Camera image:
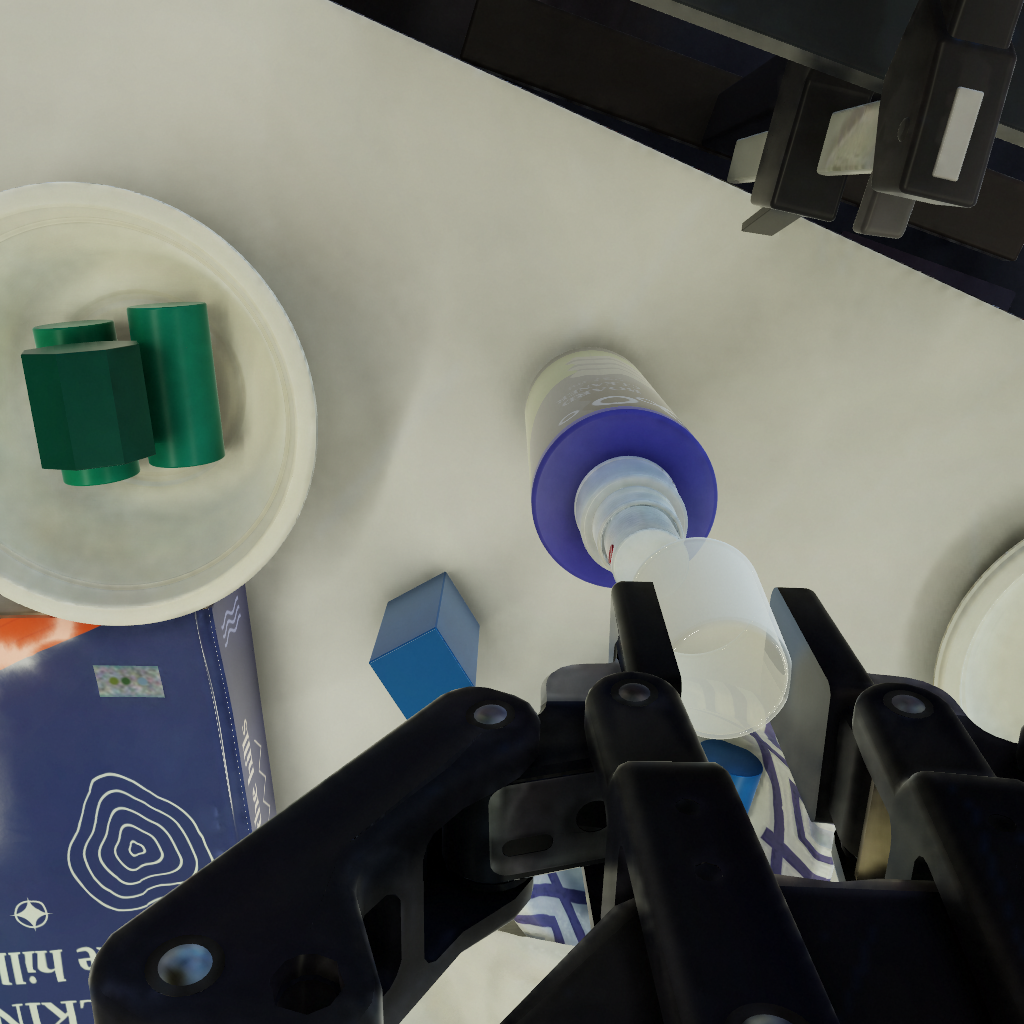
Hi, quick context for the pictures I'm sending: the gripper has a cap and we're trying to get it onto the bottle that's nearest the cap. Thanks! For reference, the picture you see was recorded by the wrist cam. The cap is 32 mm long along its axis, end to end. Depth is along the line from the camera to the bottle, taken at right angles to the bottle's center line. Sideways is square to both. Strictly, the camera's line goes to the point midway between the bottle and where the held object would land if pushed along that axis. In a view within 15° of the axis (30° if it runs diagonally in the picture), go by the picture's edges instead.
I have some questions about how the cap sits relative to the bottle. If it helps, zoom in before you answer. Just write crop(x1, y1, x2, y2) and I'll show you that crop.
crop(580, 360, 930, 710)
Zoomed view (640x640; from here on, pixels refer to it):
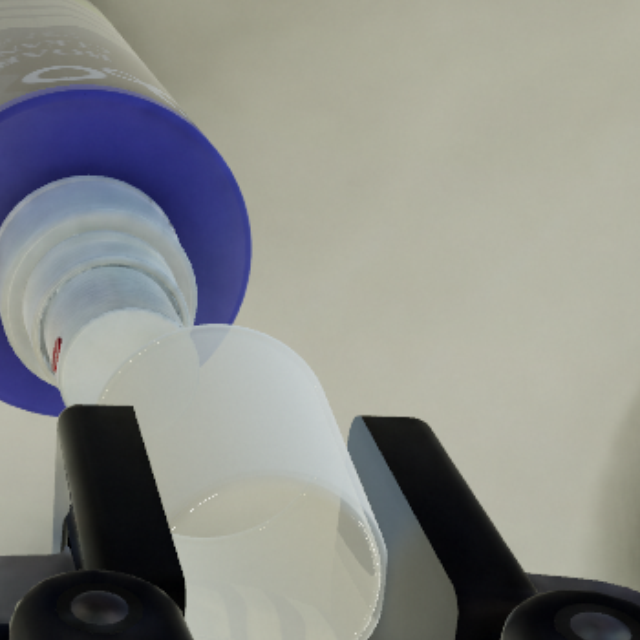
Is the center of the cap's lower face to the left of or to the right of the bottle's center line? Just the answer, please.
right
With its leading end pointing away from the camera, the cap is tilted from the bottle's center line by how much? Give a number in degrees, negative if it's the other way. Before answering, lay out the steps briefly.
If it were straight, the cap would be seen about 24° from end-on
It's seen about 26° from end-on
Its tail end leans 26 - 24 = 2° further from the camera, so its leading end points nearer to the camera
Final answer: -2
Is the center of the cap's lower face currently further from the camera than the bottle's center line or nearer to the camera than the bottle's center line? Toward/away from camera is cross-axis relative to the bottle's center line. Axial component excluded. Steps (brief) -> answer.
Leading end at (209, 435), bottle at (130, 376)
Gap along the axis ≈ 34.8 mm
Pushed straight on, it lands at (158, 328)
Its miss has a component of 33.8 px nearer to the camera
Scale that way ≈ 7.77 px/mm
Offset = 33.8 / 7.77 = 4.4 mm
Final answer: nearer
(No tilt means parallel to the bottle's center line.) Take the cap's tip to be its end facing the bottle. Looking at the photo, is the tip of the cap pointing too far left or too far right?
It's pointing too far right.
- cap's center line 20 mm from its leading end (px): (242, 526)
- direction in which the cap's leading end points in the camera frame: [0.02, -0.33, 0.94]
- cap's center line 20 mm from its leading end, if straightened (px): (247, 517)
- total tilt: 3°
